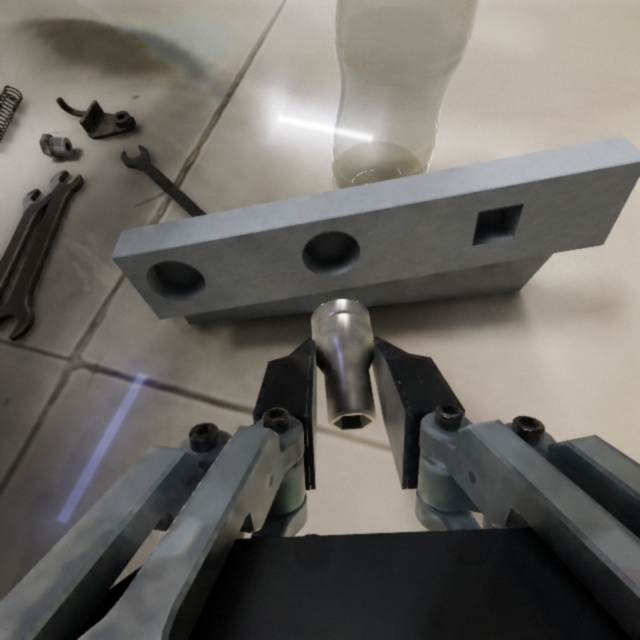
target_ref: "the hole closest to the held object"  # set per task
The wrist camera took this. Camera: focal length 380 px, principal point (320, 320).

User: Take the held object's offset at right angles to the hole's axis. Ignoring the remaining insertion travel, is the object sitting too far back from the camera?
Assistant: Yes.
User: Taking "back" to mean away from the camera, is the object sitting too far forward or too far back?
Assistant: too far back
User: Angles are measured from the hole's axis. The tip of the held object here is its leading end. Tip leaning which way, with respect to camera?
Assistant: Toward the camera.
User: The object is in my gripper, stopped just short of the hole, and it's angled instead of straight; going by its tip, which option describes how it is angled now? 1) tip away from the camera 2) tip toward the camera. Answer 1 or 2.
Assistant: 2
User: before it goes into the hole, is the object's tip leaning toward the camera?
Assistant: yes
